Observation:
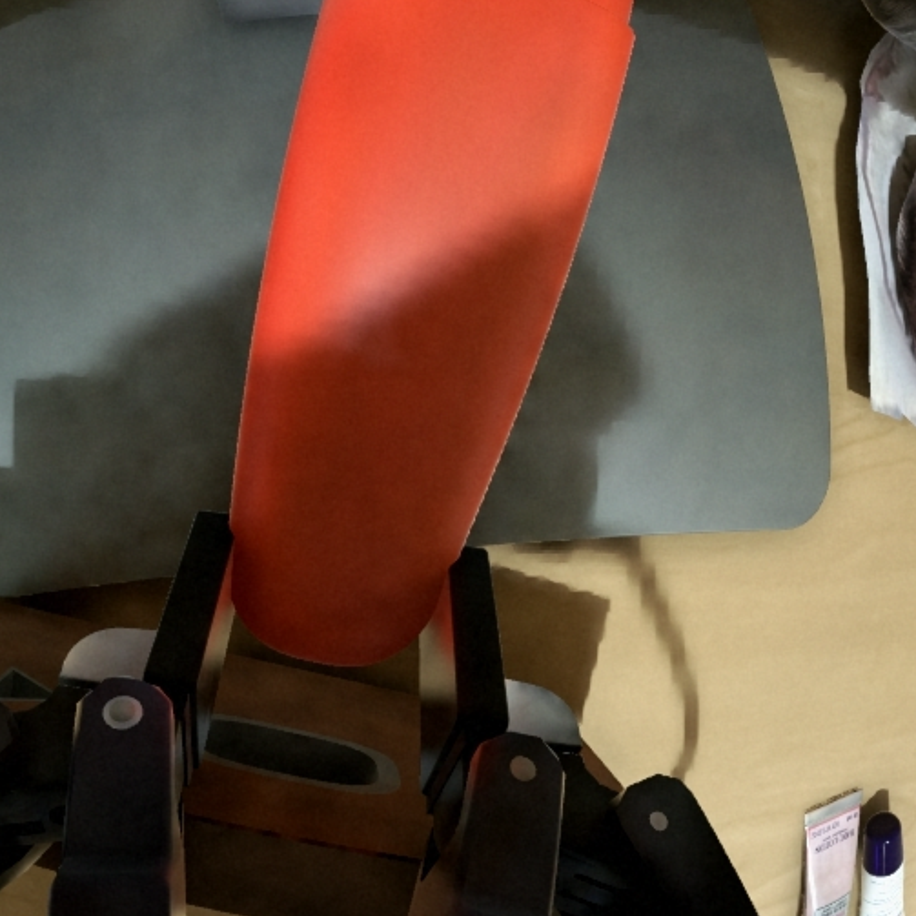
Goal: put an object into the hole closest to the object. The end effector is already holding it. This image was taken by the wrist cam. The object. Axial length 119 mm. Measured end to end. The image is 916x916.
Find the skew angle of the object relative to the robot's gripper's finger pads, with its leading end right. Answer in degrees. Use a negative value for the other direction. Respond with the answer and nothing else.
-5
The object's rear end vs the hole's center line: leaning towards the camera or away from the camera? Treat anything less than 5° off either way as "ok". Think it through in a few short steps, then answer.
If it were straight, the object would be seen about 73° from end-on
It's seen about 57° from end-on
Its rear end leans 73 - 57 = 16° towards the camera, so its leading end points away from the camera
So: Towards
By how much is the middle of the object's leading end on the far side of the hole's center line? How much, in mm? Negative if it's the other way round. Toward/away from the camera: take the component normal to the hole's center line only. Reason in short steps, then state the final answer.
Leading end at [313, 651], hole at [288, 751]
Gap along the axis ≈ 20.8 mm
Pushed straight in, it lands at [287, 752]
Its miss has a component of 0.5 px towards the camera
Scale that way ≈ 2.29 px/mm
Offset = 0.5 / 2.29 = 0.2 mm
So: -0.2
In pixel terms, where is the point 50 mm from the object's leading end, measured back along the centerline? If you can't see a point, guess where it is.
[387, 377]
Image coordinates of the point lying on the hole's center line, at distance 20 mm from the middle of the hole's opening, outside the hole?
[313, 654]
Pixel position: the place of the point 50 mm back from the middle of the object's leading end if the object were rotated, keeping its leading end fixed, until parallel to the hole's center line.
[383, 374]
